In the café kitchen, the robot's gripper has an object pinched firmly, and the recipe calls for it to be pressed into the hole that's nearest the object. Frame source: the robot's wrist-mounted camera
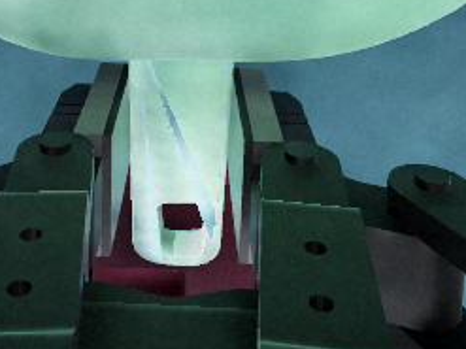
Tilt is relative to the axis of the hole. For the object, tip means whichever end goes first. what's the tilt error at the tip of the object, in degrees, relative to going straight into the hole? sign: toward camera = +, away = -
-8°
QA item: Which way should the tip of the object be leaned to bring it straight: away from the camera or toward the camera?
The tip should be leaned 8° toward the camera.
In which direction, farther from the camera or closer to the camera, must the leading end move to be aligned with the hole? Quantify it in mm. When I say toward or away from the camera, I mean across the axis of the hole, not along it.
11.1 mm closer
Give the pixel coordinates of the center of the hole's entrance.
[131, 293]
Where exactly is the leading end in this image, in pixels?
[177, 251]
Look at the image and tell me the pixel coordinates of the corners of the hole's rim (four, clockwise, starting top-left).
[80, 267], [185, 269], [186, 321], [72, 318]
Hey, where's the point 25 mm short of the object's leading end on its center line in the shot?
[179, 192]
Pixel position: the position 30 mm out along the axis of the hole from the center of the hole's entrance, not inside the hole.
[131, 204]
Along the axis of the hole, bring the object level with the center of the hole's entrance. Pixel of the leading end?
[177, 254]
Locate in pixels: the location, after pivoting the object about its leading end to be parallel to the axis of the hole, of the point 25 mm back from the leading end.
[180, 180]
